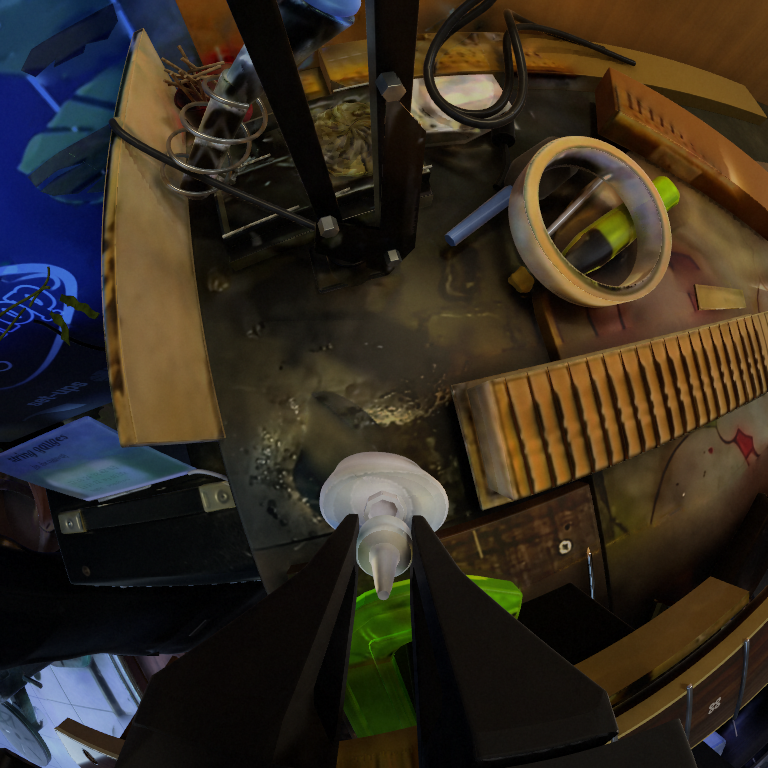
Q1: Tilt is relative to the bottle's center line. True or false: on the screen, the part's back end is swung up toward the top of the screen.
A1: False

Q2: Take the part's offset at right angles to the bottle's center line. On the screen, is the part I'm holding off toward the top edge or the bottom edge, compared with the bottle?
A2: bottom

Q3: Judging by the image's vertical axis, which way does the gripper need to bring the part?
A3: Up

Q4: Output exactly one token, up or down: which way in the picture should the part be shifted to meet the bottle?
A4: up

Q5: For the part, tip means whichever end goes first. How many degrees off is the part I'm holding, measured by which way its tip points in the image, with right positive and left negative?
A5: 2.0°

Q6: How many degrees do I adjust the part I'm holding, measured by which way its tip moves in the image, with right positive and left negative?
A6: -2.0°

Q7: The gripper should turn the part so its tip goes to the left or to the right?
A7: So the tip goes to the left.
